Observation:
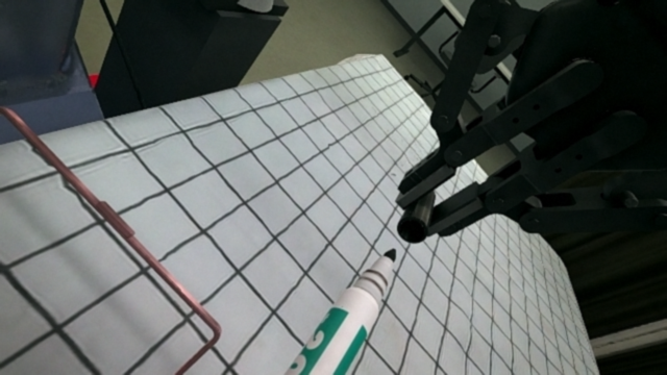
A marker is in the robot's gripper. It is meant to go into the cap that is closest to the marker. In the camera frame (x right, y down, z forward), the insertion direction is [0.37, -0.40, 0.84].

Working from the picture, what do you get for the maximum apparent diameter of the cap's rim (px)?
25 px
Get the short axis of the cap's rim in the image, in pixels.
21 px
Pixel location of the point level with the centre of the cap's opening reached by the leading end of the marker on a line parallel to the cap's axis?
[407, 216]
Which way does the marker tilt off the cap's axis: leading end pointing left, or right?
Right
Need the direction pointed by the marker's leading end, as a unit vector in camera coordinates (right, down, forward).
[0.54, -0.54, 0.65]
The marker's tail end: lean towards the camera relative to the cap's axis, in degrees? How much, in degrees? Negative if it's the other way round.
-14
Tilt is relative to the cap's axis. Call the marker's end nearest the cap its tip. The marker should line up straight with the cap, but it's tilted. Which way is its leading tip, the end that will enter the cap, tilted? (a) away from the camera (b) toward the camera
b
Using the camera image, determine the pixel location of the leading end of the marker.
[394, 249]
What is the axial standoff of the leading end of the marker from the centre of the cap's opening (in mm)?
30.3 mm
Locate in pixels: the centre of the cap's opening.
[411, 230]
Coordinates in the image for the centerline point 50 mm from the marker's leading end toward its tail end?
[333, 344]
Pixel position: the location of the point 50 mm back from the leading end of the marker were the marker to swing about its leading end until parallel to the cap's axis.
[359, 336]
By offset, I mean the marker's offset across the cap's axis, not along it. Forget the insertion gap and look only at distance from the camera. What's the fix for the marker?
Move it away from the camera.
